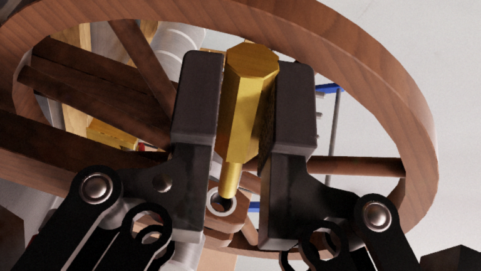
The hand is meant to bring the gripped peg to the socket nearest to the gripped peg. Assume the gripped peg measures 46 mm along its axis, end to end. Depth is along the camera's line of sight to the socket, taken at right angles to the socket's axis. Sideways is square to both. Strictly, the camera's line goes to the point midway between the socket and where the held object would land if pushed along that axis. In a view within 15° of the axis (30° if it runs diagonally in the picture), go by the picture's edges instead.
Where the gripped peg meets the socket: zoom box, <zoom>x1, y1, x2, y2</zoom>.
<zoom>140, 80, 290, 230</zoom>
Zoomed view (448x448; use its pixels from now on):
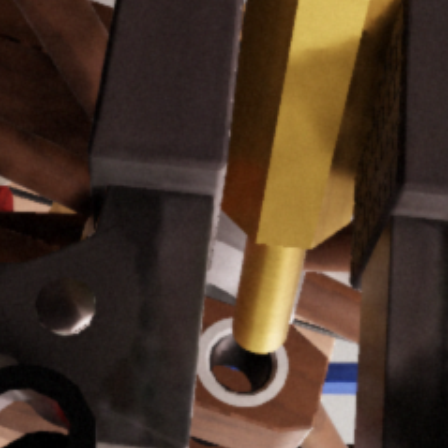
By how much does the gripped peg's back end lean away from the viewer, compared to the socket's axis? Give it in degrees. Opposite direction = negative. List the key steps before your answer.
Leading end at (258, 334)
30 mm back along its center line: (302, 110)
If it were straight, that would be at (345, 157)
The difference has a component of 27.5 px away from the viewer
At about 11.4 px/mm, that's 27.5 / 11.4 = 2.4 mm
Its back end leans asin(2.4 / 30) = 5° that way, so its leading end points toward the viewer
Answer: 5
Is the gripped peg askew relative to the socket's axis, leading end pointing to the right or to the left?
Right
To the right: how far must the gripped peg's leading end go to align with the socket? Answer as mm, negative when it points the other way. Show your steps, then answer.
Leading end at (258, 334), socket at (241, 362)
Gap along the axis ≈ 7.2 mm
Pushed straight in, it lands at (243, 365)
Its miss has a component of 3.0 px to the right
Scale that way ≈ 10.61 px/mm
Offset = 3.0 / 10.61 = 0.3 mm
Answer: -0.3
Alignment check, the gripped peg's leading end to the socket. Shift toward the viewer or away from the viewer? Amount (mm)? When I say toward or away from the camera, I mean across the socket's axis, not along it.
Away, 0.3 mm
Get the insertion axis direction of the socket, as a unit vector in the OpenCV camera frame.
[-0.23, 0.52, 0.82]
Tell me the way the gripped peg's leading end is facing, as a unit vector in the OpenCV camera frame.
[-0.13, 0.64, 0.76]
